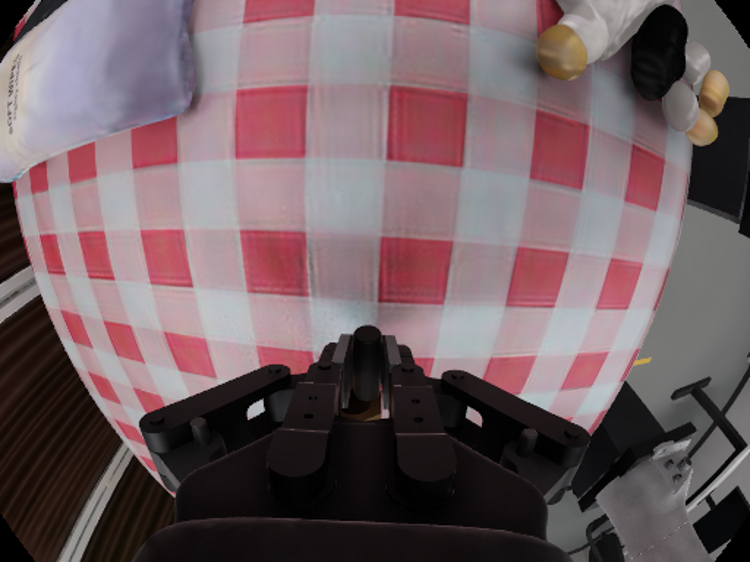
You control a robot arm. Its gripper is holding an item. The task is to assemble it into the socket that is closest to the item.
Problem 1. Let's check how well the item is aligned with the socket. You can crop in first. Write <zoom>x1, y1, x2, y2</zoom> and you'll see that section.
<zoom>300, 310, 450, 460</zoom>
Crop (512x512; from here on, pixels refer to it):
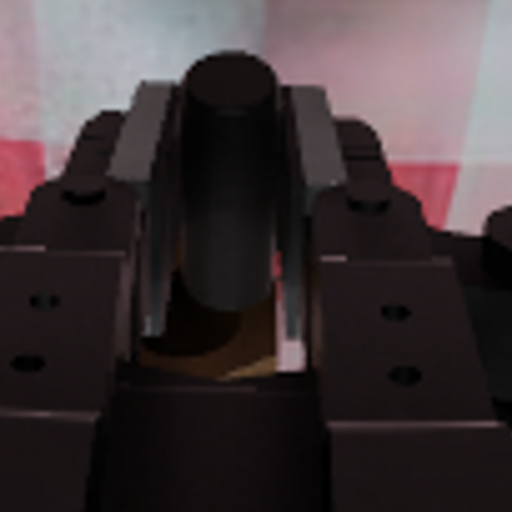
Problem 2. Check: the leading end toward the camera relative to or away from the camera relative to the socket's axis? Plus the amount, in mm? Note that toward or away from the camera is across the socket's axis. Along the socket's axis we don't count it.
3.0 mm away
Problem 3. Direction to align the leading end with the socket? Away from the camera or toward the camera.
Toward
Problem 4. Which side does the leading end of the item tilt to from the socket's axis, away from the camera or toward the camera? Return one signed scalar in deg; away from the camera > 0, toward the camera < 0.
5
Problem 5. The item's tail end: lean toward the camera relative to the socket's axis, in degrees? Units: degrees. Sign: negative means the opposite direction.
5
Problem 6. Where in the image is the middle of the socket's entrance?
[183, 311]
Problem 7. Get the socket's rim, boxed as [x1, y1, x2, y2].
[121, 268, 245, 357]
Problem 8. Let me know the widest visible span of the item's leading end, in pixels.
92
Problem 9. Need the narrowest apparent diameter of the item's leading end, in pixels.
69
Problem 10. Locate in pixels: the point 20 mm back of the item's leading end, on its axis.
[229, 192]
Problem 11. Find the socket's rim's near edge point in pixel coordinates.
[182, 357]
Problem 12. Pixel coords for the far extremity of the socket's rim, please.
[183, 268]
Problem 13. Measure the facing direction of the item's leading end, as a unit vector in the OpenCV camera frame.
[-0.02, 0.87, 0.50]
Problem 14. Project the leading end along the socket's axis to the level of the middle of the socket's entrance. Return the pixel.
[228, 298]
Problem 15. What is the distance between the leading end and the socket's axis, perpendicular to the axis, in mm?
8.2
